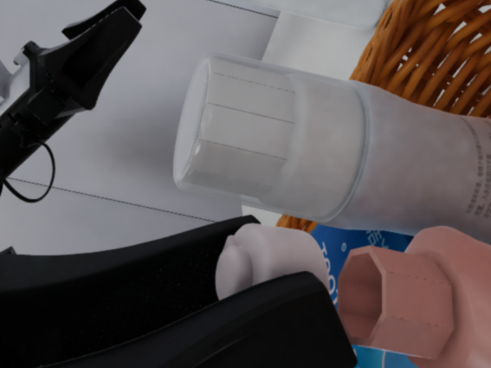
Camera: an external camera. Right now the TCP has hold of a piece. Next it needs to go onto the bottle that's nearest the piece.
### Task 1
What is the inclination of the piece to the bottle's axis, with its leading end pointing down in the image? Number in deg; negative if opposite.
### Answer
-4
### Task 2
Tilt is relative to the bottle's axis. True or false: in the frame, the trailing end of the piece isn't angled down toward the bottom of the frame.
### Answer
False
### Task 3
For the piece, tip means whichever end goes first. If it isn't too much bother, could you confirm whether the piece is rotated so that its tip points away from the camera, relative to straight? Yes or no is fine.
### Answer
Yes
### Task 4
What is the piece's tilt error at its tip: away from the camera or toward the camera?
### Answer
The tip is off by 7° away from the camera.
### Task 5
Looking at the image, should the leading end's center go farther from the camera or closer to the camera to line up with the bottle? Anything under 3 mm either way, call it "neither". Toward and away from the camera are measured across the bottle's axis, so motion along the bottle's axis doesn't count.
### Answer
Closer
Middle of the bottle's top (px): (359, 295)
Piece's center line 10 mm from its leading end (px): (260, 282)
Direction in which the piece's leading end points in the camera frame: [0.95, 0.19, 0.24]
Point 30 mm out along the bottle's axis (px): (218, 266)
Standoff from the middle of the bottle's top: 6.6 mm
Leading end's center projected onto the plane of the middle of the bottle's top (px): (327, 292)
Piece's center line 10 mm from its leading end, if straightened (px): (258, 278)
